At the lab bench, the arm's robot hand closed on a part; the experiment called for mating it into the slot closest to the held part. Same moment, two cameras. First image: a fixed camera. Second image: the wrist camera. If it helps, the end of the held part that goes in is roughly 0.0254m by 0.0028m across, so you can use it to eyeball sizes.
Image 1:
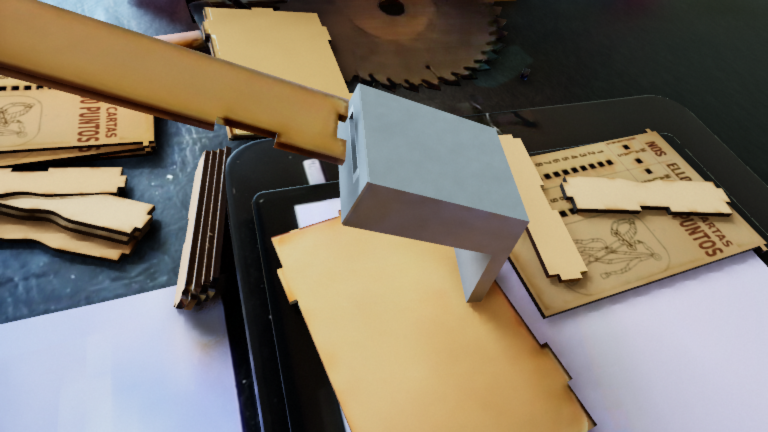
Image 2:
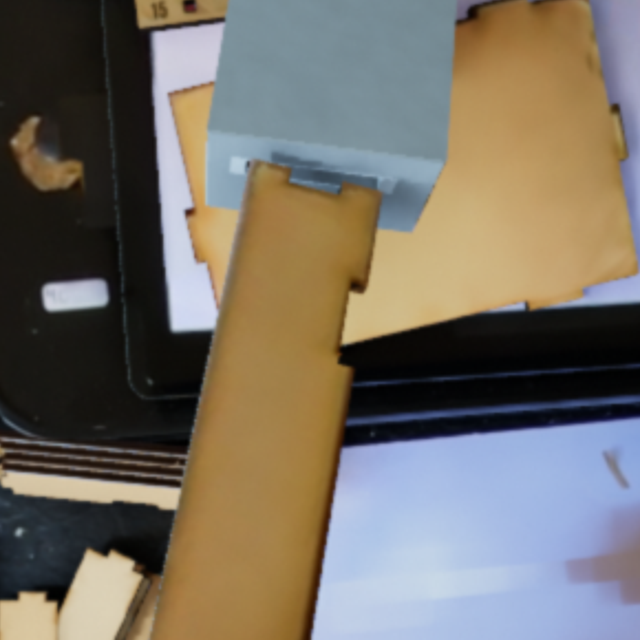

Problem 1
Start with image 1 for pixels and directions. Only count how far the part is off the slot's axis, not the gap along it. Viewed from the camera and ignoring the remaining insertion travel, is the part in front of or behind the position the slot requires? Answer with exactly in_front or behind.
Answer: in_front
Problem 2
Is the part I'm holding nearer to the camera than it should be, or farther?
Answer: It's nearer than it should be.
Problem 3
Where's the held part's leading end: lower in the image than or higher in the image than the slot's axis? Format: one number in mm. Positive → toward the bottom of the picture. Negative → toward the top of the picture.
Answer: -2.4
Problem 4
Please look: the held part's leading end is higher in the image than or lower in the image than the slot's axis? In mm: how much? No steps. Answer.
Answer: Higher, 2.4 mm
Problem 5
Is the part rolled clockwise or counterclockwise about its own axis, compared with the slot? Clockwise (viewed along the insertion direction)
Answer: Clockwise
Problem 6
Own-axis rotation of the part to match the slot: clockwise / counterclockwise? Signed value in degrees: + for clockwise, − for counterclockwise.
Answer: -5.7
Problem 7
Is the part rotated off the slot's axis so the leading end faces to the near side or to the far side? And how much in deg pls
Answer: Near side, 3.7 degrees
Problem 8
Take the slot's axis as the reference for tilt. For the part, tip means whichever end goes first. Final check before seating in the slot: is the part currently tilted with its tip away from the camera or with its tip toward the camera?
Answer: It is tilted with its tip 3.7° toward the camera.
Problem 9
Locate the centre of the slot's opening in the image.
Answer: (353, 141)
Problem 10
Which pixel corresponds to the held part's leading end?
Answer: (345, 131)
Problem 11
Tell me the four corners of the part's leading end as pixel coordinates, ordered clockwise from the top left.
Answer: (349, 99), (345, 160), (342, 166), (346, 105)
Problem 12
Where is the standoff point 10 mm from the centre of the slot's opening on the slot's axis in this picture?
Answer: (322, 133)
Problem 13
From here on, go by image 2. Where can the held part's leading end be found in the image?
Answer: (315, 179)
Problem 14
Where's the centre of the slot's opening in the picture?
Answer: (312, 175)
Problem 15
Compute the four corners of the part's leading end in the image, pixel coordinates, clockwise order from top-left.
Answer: (250, 157), (383, 191), (377, 200), (248, 167)
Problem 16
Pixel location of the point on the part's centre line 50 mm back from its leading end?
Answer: (268, 428)
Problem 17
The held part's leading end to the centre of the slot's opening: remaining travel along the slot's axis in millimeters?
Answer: 3.8 mm
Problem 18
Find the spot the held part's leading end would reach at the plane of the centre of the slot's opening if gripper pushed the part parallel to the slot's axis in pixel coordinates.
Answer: (317, 162)
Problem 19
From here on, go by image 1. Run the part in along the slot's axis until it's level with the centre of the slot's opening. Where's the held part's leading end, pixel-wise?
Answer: (357, 134)
